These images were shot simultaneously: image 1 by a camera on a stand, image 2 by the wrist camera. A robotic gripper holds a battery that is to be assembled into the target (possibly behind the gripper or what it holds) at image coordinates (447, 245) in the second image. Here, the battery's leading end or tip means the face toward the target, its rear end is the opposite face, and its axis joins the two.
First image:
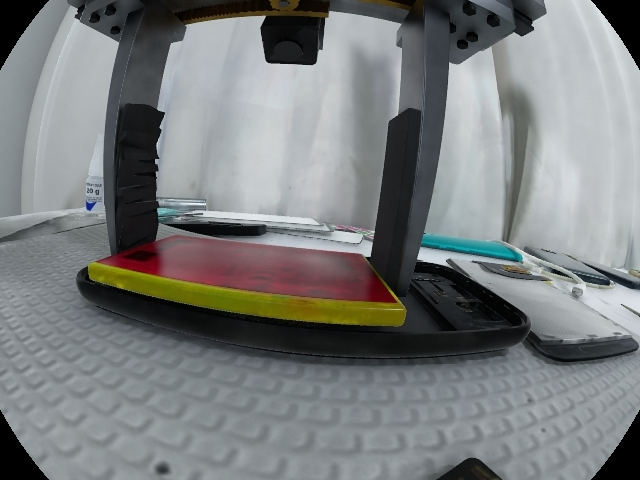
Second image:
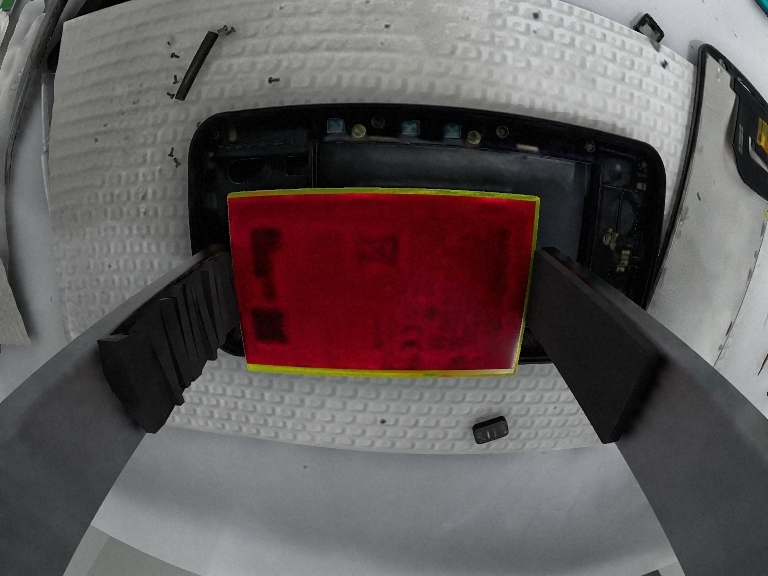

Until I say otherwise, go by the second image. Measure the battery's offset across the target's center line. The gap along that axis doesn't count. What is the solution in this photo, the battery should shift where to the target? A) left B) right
B
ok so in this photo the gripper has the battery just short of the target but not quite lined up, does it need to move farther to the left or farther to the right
farther to the right
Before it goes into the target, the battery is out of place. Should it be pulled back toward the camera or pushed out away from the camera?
Pulled back
